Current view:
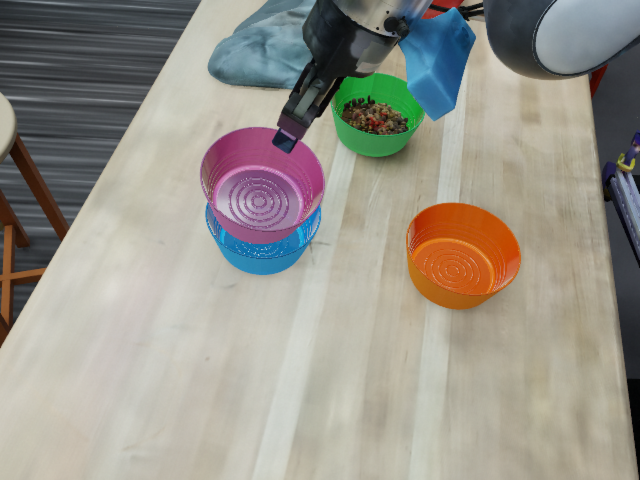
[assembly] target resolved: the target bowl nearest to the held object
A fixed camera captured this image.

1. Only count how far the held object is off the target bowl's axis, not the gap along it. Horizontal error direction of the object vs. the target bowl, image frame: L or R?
L
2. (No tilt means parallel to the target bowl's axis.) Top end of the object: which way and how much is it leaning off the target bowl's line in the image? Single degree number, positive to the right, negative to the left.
6°
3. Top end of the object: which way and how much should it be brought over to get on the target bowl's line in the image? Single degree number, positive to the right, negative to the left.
-6°
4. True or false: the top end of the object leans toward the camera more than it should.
True
